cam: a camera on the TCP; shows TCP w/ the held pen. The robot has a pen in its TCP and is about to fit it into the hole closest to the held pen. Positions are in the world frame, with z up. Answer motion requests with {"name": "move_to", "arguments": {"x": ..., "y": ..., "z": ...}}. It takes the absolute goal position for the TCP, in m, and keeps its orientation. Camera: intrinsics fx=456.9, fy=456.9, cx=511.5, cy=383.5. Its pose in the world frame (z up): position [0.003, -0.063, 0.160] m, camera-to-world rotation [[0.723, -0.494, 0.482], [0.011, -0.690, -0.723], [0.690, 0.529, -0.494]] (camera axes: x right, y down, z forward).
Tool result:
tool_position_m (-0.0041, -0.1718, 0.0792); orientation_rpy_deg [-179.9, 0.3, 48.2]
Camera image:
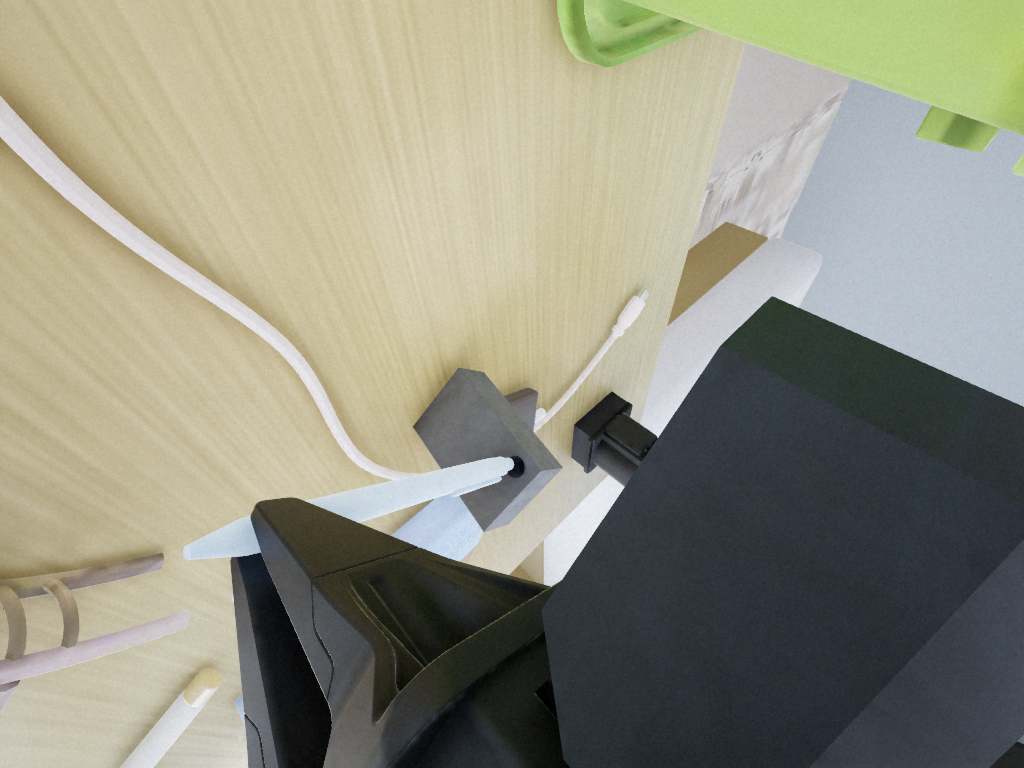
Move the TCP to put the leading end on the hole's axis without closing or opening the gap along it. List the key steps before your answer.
Now at (-0.0041, -0.1718, 0.0792)
Move by (0.0004, 0.0004, 0.0032)
x: -0.0041 + 0.0004 = -0.0037
y: -0.1718 + 0.0004 = -0.1714
z: 0.0792 + 0.0032 = 0.0824
So: {"name": "move_to", "arguments": {"x": -0.0037, "y": -0.1714, "z": 0.0824}}
